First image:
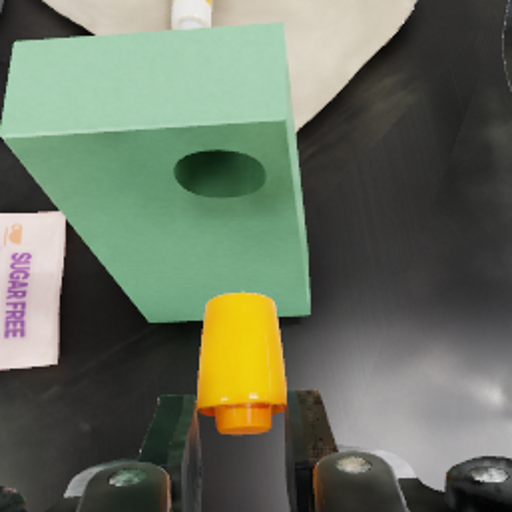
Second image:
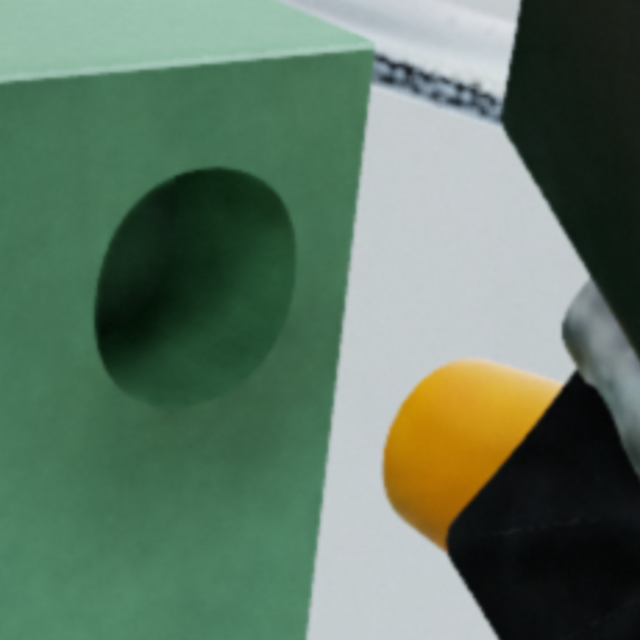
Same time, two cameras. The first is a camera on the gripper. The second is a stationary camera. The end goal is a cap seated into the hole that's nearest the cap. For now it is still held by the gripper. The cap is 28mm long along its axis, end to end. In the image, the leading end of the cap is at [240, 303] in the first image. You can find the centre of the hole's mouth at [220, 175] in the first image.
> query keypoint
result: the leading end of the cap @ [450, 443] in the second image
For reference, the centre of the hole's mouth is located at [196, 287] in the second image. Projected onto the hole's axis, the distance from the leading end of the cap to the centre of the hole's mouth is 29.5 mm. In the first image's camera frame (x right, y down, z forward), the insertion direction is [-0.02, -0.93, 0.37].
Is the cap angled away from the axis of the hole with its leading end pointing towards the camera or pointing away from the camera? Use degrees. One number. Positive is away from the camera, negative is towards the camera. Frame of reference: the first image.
-1
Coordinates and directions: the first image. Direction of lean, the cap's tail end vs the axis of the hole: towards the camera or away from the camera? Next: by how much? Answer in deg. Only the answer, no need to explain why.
1 degree away
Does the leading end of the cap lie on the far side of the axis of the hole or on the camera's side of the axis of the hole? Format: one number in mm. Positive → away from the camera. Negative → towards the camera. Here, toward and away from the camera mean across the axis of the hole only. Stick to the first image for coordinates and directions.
3.9
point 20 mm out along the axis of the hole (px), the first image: [219, 255]
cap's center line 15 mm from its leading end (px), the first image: [241, 371]
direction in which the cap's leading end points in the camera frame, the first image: [-0.04, -0.93, 0.36]
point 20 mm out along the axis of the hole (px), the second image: [345, 359]
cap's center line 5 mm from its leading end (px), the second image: [489, 463]
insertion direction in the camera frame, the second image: [-0.68, -0.30, 0.67]
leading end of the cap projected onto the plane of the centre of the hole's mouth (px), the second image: [228, 335]
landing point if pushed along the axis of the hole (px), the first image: [240, 184]
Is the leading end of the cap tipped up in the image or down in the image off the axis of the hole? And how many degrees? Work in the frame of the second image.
1 degree up
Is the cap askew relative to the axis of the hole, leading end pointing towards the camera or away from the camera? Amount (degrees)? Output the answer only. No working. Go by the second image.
1 degree towards
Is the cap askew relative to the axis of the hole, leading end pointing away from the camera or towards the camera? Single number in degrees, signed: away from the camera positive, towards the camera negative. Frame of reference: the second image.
-1
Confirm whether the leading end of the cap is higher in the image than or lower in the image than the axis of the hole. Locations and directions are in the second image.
lower
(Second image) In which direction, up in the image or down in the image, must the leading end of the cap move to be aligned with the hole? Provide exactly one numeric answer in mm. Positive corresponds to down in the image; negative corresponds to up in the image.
-2.4
